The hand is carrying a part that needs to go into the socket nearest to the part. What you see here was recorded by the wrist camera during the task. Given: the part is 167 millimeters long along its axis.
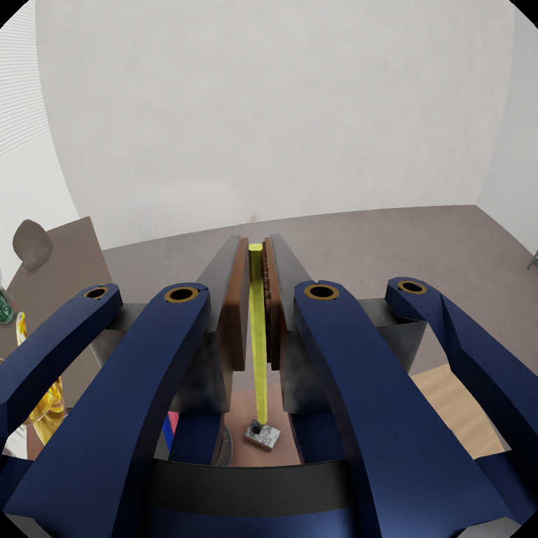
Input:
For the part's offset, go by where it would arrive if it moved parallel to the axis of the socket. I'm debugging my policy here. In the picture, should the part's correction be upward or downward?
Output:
Downward

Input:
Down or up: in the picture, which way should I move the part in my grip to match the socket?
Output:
down

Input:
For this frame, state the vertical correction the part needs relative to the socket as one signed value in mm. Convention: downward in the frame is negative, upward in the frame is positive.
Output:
-3 mm

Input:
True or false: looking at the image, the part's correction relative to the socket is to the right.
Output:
False

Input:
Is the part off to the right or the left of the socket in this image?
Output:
The right

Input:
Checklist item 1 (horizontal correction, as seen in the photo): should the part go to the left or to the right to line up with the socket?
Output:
Left

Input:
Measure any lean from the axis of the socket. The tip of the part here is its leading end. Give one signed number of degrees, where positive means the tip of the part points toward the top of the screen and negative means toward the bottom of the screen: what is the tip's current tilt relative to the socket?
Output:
-12

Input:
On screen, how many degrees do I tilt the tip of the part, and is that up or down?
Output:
12°, up

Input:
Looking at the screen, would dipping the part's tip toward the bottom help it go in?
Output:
No
